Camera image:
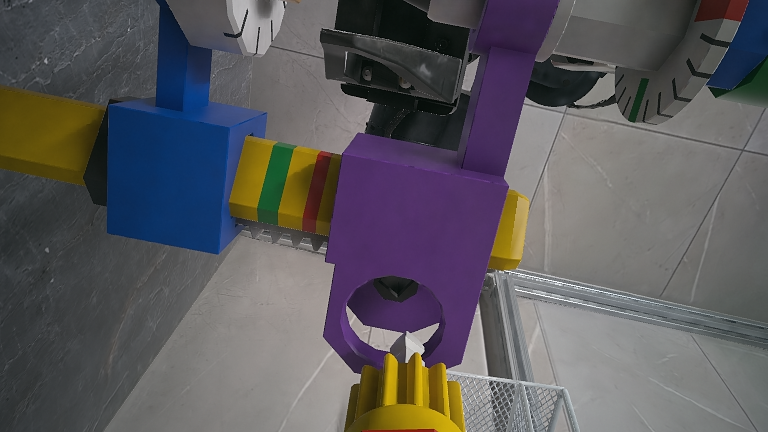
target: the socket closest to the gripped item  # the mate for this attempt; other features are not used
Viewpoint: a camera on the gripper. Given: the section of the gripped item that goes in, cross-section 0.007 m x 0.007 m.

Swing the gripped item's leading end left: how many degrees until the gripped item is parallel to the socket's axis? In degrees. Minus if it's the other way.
-1
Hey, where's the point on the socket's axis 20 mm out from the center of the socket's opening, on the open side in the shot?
[393, 309]
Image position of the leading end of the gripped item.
[407, 339]
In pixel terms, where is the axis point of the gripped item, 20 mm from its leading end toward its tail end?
[406, 389]
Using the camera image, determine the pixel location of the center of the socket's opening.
[396, 281]
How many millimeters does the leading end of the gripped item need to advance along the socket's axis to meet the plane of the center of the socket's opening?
30 mm
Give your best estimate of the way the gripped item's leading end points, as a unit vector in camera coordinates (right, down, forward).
[0.05, -0.39, 0.92]
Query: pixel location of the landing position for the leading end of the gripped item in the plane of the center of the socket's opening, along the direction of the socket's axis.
[409, 292]
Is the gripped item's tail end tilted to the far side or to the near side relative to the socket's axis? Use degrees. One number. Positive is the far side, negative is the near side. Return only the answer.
5
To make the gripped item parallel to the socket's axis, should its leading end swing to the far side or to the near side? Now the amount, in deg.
5 degrees to the far side
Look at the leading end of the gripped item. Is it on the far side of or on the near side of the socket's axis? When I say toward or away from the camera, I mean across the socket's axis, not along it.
Far side
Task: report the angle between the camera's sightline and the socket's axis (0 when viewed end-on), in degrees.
25
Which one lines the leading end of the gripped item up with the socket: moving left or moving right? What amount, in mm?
4 mm left
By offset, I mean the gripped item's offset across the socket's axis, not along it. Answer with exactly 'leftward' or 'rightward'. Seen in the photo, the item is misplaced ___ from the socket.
rightward
